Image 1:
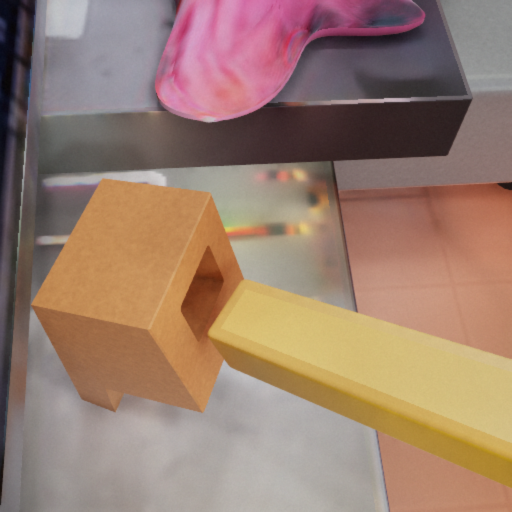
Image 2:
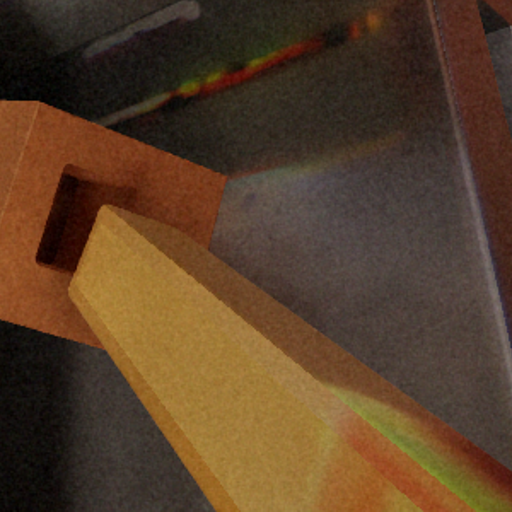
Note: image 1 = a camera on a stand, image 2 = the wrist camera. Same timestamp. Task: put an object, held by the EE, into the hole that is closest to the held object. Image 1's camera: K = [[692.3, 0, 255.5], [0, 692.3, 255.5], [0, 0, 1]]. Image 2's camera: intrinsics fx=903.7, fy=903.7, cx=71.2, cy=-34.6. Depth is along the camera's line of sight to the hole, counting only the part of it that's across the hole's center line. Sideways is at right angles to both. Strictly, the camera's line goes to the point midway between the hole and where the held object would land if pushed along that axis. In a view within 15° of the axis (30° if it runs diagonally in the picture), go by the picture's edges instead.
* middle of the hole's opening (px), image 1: [203, 294]
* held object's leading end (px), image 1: [233, 322]
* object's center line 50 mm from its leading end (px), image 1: [361, 369]
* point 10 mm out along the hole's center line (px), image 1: [229, 298]
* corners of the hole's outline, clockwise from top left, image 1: [208, 243], [224, 280], [198, 343], [179, 309]
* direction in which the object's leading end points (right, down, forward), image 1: [-0.81, -0.24, 0.53]
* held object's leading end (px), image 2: [121, 260]
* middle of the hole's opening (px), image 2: [87, 225]
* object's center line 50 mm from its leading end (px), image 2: [201, 340]
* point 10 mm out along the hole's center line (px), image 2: [106, 230]
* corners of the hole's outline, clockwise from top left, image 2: [65, 161], [138, 189], [110, 288], [33, 263]
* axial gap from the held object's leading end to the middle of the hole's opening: 12.4 mm
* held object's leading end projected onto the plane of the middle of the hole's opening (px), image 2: [98, 253]
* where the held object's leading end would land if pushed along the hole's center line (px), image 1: [201, 316]

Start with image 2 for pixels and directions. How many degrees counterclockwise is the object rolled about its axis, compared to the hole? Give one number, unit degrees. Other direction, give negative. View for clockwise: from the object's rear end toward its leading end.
+0.6

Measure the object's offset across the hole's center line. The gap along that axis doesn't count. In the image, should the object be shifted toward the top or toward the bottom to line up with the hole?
Toward the top

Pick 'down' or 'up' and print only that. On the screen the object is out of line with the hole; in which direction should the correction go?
up

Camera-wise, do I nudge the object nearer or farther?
nearer

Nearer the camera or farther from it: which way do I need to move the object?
Nearer the camera.

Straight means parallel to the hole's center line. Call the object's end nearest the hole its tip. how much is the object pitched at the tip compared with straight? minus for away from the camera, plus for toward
-7.8°
